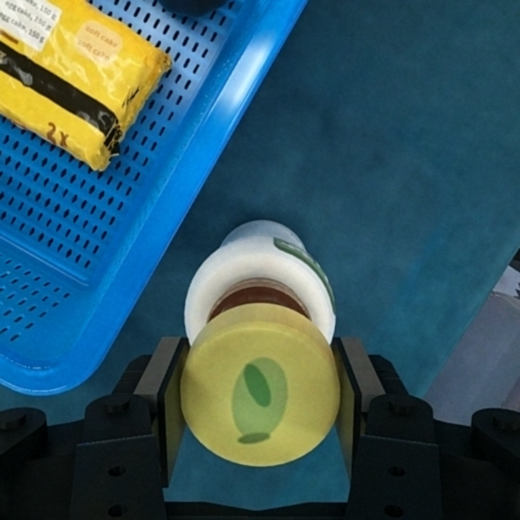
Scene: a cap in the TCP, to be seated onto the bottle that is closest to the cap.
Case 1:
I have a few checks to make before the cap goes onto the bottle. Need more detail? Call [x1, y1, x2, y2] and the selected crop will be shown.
[100, 200, 420, 520]
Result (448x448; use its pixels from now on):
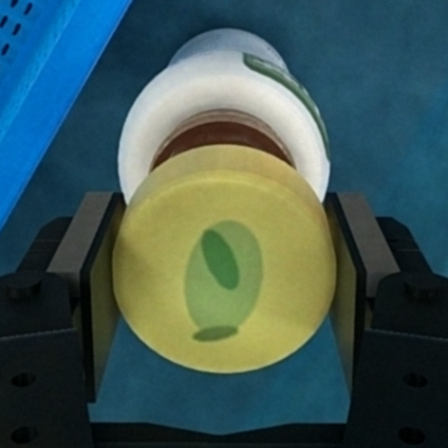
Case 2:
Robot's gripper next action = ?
Tilt the cap's rear end 10° up in the image, pivoting on its leading end. Move the cap 1.1 mm left and 4.5 mm down in the image. Then guide it straight on.
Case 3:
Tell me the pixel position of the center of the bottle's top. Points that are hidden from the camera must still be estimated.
(222, 207)
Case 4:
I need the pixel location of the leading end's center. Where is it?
(225, 238)
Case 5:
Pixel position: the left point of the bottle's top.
(151, 207)
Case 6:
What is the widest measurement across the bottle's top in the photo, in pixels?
140
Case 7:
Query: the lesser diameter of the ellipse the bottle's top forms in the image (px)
135
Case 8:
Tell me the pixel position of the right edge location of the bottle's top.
(292, 207)
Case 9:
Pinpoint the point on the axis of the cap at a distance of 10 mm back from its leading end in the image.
(224, 264)
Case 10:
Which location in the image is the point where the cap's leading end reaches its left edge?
(122, 237)
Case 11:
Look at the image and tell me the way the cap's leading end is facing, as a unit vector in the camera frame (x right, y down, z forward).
[0.02, -0.28, 0.96]
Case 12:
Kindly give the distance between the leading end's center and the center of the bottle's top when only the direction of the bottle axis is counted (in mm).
38.3
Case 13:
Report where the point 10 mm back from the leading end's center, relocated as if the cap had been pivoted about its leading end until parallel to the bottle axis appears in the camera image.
(224, 255)
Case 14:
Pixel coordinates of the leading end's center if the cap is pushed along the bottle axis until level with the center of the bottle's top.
(226, 189)
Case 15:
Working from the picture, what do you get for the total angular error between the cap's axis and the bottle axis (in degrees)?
10
